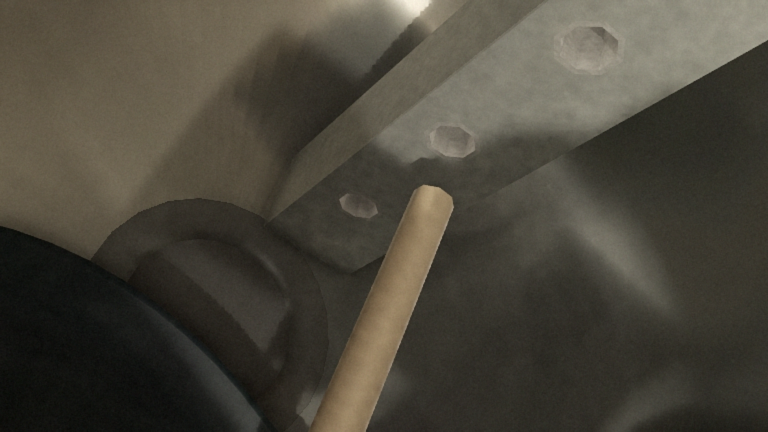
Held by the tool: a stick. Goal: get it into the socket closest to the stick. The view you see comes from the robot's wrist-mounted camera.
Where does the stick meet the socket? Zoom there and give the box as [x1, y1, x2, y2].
[290, 10, 610, 330]
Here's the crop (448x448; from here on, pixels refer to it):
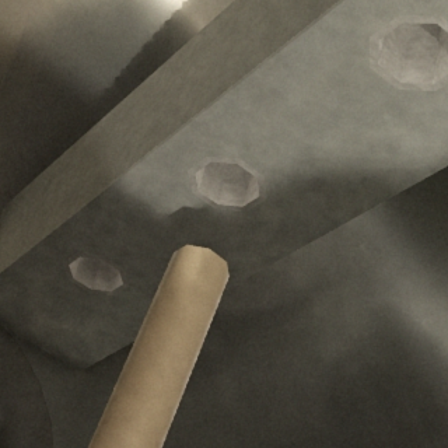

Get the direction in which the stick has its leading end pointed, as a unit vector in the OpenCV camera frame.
[0.35, -0.77, 0.53]

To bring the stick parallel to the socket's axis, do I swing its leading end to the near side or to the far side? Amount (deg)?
Far side, 1°

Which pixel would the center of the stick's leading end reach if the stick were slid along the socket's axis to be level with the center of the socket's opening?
(229, 168)

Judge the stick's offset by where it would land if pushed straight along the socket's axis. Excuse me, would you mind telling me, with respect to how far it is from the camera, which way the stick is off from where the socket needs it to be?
Too near the camera

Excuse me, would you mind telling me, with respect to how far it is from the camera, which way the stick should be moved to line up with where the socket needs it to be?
Farther from the camera

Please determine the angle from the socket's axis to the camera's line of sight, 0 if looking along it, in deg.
49°

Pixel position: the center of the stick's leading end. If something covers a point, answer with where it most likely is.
(201, 264)

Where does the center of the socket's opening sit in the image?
(227, 184)

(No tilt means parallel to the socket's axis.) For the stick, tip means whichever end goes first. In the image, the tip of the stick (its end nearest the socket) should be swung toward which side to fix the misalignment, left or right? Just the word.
left

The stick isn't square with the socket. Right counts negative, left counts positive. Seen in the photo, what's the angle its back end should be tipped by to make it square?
-5°

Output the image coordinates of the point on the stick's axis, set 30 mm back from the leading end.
(144, 401)
